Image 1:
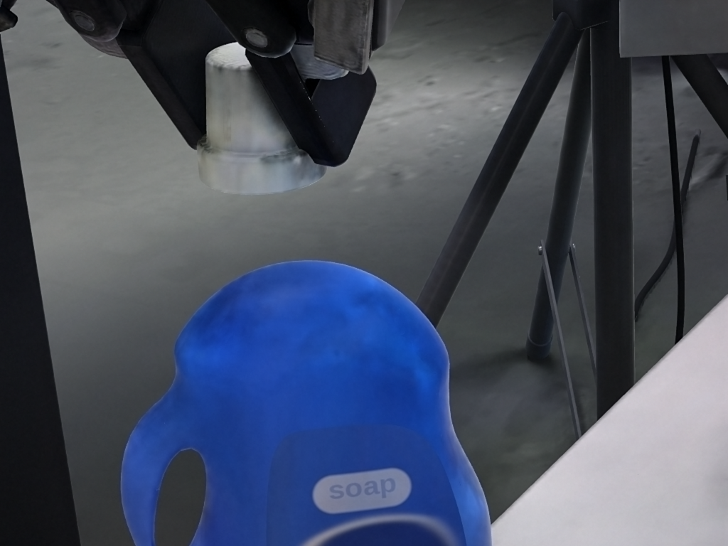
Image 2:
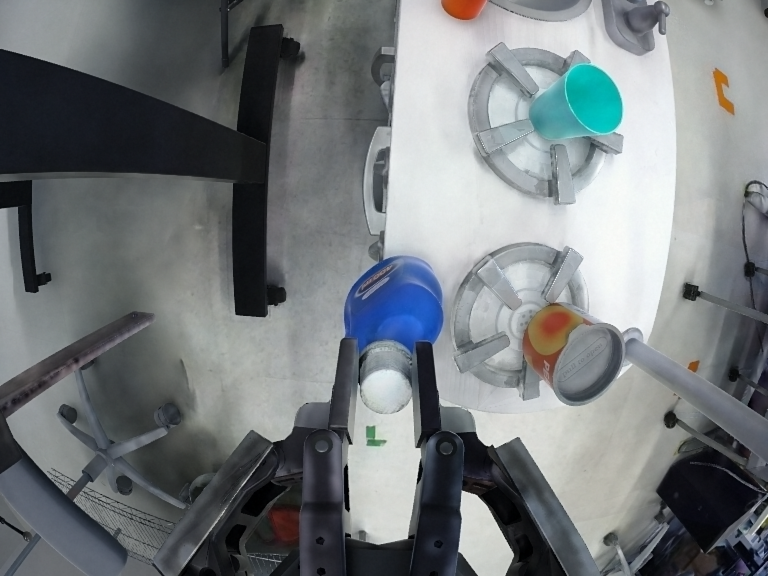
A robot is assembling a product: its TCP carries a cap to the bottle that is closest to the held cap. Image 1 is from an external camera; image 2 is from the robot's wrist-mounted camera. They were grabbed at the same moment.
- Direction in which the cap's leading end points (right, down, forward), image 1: [0.05, 0.93, 0.37]
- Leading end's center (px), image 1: [263, 173]
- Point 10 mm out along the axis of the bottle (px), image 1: [288, 226]
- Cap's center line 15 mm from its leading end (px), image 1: [258, 101]
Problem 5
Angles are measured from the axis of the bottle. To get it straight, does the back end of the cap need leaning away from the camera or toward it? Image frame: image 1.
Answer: Toward the camera
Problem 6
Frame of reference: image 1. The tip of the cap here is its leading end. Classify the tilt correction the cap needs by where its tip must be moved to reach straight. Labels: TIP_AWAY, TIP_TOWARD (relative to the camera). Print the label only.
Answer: TIP_AWAY
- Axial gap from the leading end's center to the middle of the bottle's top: 20.5 mm
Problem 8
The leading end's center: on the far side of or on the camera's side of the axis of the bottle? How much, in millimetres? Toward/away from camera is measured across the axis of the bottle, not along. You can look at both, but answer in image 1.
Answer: Far side, 3.0 mm
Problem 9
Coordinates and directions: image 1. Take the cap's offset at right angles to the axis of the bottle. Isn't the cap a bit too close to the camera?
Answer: No
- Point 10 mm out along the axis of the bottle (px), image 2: [395, 356]
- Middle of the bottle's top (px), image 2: [394, 347]
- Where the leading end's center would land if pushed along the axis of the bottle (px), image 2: [384, 347]
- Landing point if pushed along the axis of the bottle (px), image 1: [271, 267]
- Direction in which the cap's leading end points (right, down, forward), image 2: [0.00, -0.18, 0.98]
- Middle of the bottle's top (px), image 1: [292, 271]
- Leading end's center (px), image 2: [385, 366]
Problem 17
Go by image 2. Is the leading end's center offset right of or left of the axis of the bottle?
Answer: Left
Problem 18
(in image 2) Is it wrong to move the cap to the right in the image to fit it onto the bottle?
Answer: No
